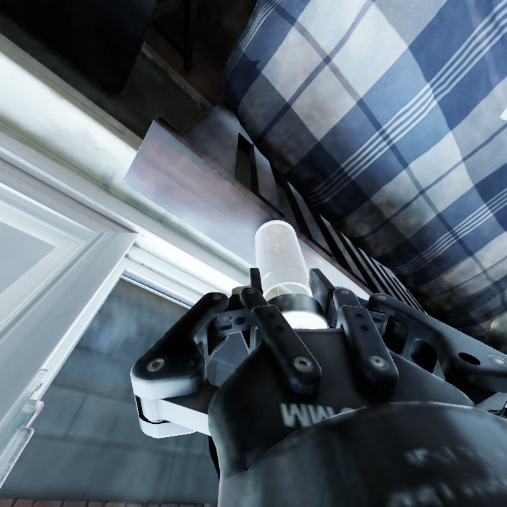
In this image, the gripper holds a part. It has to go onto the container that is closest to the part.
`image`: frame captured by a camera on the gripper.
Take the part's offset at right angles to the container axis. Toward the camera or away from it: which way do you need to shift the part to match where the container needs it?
Away

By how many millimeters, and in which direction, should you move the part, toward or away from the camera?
5 mm away from the camera

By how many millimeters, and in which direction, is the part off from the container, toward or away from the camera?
5 mm toward the camera
